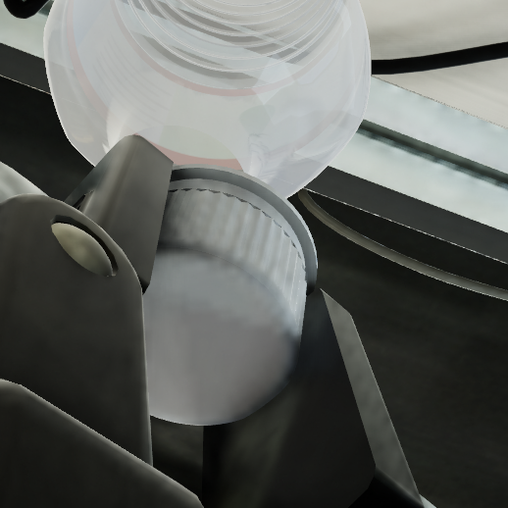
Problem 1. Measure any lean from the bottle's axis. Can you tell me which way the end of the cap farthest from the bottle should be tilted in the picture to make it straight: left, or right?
Right
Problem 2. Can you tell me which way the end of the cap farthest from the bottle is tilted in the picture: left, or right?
Left
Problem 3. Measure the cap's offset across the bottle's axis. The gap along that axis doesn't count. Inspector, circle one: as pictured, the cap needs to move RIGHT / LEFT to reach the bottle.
Left
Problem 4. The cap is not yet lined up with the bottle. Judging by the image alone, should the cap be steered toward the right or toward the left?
Toward the left
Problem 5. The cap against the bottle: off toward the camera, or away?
toward the camera
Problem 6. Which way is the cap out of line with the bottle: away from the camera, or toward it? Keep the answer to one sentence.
It is out of line toward the camera.
